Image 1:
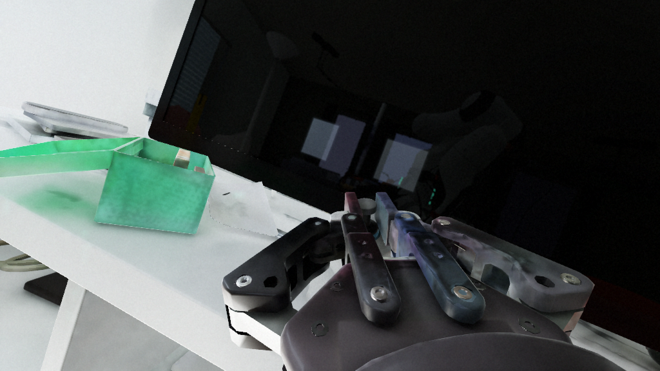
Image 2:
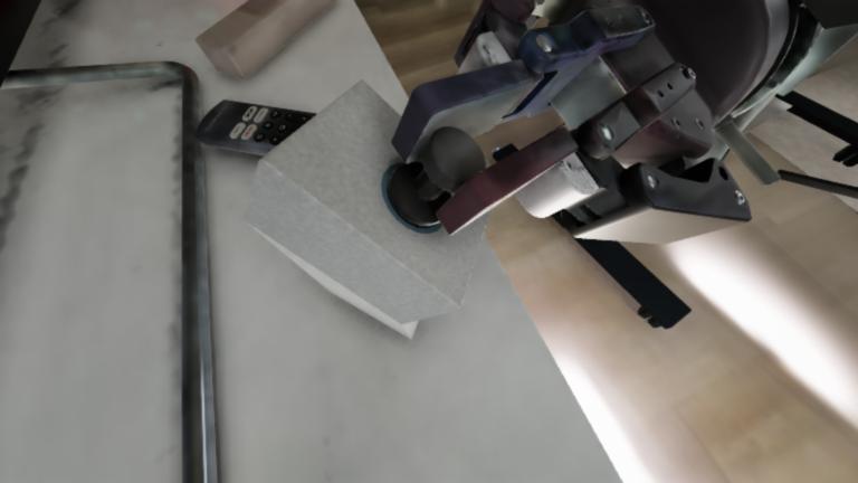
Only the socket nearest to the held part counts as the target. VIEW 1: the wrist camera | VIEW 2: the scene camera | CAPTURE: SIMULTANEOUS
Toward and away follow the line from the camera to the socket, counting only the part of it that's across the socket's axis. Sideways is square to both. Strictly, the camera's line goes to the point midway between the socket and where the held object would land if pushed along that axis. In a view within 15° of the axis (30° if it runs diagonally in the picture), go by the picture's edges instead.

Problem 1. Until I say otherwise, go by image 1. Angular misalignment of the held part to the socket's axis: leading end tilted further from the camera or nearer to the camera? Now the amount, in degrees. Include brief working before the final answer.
If it were straight, the held part would be seen about 45° from end-on
It's seen about 53° from end-on
Its tail end leans 53 - 45 = 8° further from the camera, so its leading end points nearer to the camera
=> nearer, 8 degrees
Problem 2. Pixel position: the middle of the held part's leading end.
(364, 228)
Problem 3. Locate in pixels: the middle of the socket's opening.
(364, 230)
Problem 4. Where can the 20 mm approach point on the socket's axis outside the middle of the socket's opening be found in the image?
(365, 210)
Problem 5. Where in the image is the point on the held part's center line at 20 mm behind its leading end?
(365, 205)
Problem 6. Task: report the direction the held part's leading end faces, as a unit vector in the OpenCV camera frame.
[0.03, 0.90, 0.44]
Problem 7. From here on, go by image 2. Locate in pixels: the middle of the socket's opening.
(416, 197)
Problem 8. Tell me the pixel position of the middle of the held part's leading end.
(418, 195)
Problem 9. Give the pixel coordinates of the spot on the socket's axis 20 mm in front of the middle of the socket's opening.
(460, 160)
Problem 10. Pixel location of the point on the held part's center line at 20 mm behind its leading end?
(455, 158)
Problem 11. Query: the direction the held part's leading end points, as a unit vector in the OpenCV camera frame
[-0.47, 0.31, 0.82]
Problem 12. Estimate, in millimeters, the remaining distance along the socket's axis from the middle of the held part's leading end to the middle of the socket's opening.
1.5 mm
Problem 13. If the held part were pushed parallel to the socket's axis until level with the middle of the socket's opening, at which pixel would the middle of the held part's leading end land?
(416, 197)
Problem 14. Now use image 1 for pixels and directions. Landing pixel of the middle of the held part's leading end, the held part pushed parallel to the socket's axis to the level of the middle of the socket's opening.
(364, 229)
